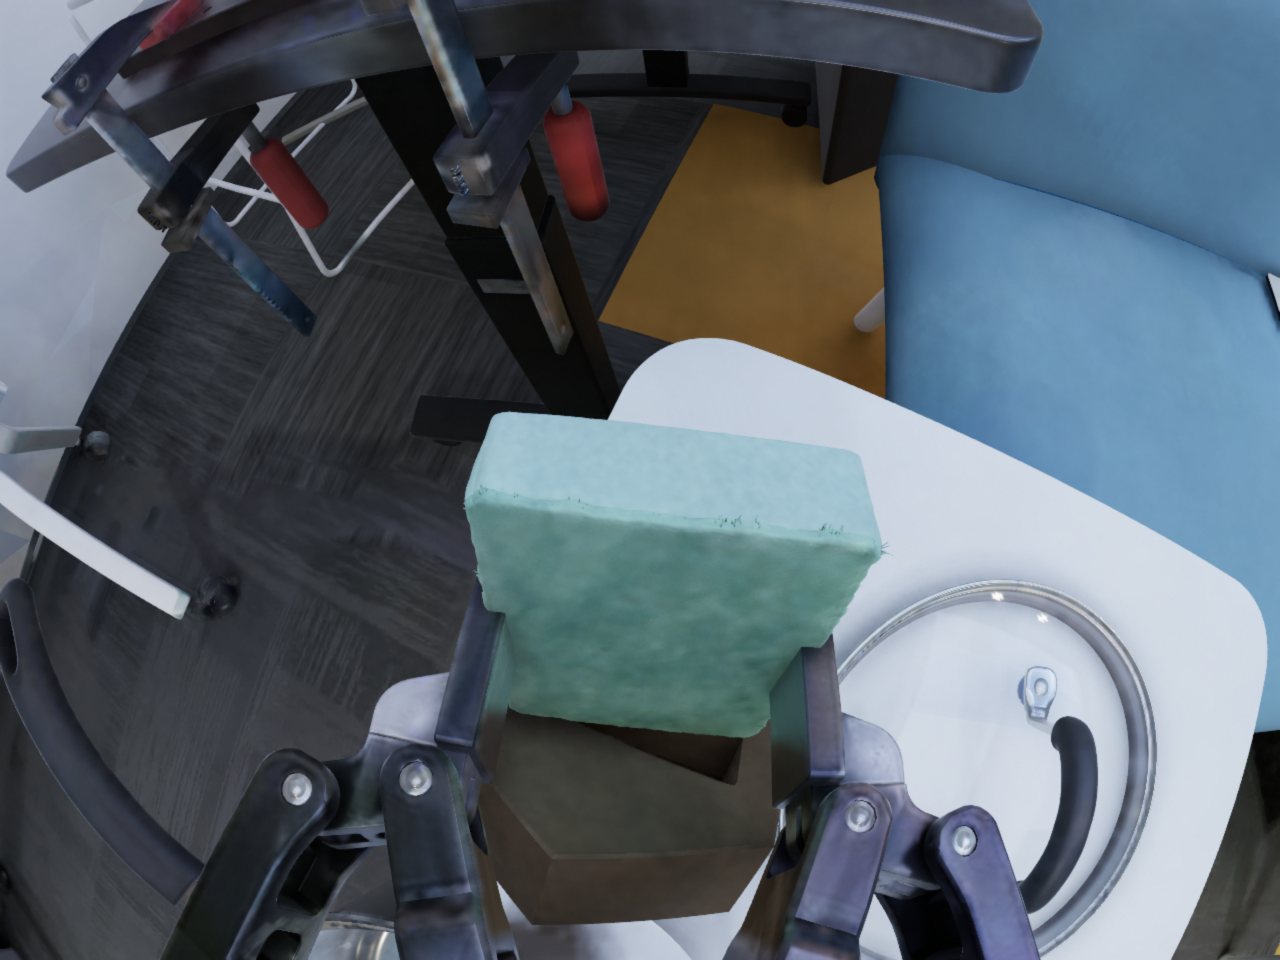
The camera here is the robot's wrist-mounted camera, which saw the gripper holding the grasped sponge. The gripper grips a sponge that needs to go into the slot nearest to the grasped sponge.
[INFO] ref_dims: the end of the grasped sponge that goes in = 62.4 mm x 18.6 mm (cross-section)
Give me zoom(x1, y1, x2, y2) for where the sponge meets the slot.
zoom(350, 290, 950, 890)
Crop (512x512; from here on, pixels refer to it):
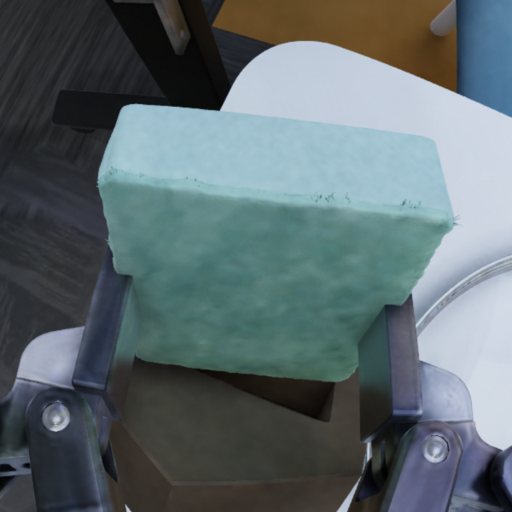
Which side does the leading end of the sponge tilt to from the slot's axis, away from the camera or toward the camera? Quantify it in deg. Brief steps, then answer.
If it were straight, the sponge would be seen about 52° from end-on
It's seen about 23° from end-on
Its rear end leans 52 - 23 = 29° toward the camera, so its leading end points away from the camera
=> away, 29°
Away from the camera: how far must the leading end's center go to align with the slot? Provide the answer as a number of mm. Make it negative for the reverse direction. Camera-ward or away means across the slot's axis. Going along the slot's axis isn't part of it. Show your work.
Leading end at (243, 349), slot at (237, 366)
Gap along the axis ≈ 10.9 mm
Pushed straight in, it lands at (234, 375)
Its miss has a component of 9.6 px toward the camera
Scale that way ≈ 2.06 px/mm
Offset = 9.6 / 2.06 = 4.7 mm
=> 4.7
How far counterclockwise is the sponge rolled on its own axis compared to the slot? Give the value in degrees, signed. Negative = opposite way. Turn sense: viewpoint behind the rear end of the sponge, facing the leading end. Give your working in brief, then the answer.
Across its leading end, its midline runs from (147, 338) to (337, 356)
Matched to the slot, that would run from (157, 312) to (333, 383)
So it's rolled about 18° counterclockwise
=> 18
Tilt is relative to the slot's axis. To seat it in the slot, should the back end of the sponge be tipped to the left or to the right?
right
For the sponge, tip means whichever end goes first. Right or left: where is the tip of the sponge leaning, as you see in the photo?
right
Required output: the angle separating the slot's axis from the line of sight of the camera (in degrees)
50°
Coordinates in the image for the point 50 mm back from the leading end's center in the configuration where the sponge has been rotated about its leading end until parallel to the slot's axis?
(291, 198)
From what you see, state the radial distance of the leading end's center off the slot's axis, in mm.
4.6 mm
